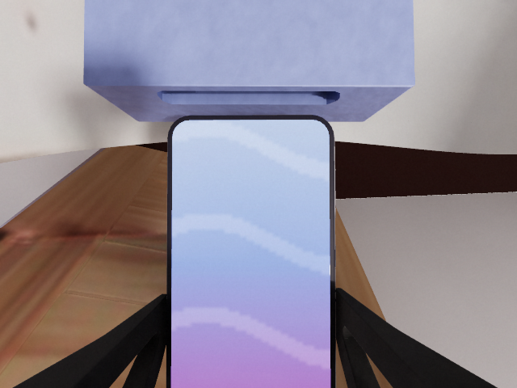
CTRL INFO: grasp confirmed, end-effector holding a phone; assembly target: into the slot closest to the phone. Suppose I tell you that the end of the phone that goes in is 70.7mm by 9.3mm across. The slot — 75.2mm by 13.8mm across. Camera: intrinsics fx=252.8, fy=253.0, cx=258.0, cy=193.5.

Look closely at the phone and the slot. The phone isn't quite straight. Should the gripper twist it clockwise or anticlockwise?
clockwise
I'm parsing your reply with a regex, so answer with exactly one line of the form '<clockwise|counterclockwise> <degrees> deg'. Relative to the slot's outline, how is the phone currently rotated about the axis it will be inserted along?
counterclockwise 2 deg
